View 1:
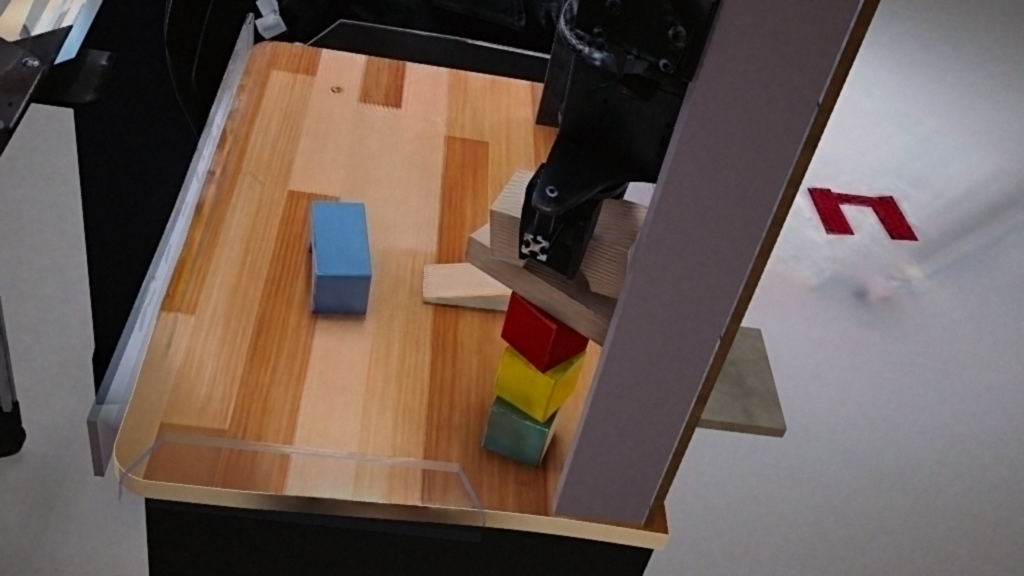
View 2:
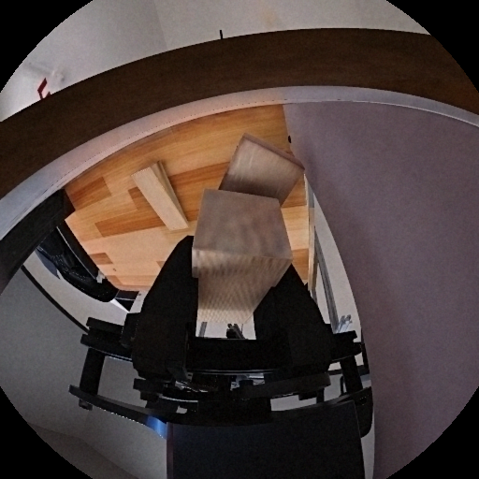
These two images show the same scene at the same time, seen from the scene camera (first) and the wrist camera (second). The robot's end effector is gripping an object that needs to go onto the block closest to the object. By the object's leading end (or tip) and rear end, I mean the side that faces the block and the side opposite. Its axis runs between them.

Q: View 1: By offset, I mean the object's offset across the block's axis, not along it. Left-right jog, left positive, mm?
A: -2 mm
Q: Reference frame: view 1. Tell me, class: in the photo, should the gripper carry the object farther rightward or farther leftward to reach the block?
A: It should carry it farther rightward.
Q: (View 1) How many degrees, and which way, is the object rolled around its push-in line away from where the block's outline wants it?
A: 12.8° counterclockwise.
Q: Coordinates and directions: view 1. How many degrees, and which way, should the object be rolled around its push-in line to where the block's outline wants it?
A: 12.8° clockwise.
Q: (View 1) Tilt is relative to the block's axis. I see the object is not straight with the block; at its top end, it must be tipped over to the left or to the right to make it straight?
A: It must be tipped to the right.
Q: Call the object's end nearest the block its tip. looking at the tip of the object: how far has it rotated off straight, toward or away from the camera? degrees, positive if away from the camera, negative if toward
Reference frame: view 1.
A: +7.9°
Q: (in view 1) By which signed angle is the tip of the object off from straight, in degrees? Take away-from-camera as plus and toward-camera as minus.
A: +7.9°
